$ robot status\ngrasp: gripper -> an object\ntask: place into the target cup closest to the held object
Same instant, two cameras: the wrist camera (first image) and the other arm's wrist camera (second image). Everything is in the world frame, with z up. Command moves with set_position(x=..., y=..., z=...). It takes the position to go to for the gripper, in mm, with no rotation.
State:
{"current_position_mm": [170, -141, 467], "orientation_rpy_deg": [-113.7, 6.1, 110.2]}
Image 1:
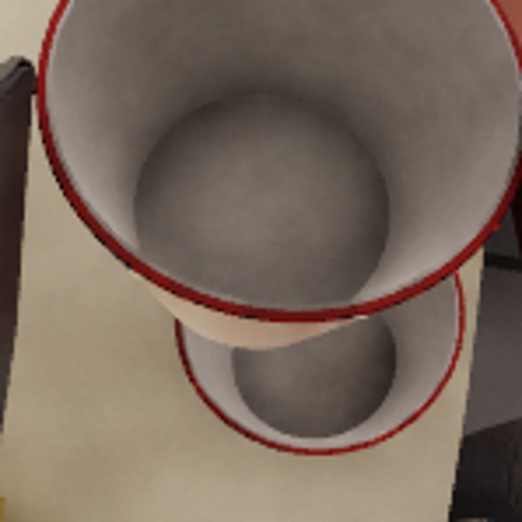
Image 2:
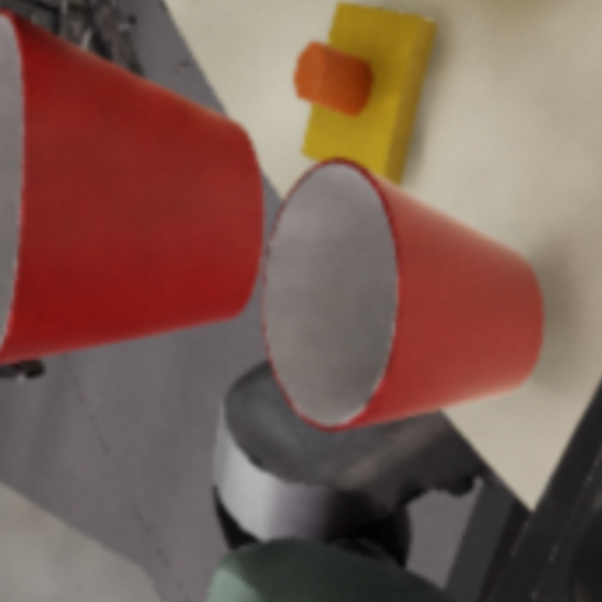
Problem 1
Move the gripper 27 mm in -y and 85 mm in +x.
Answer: set_position(x=255, y=-168, z=467)
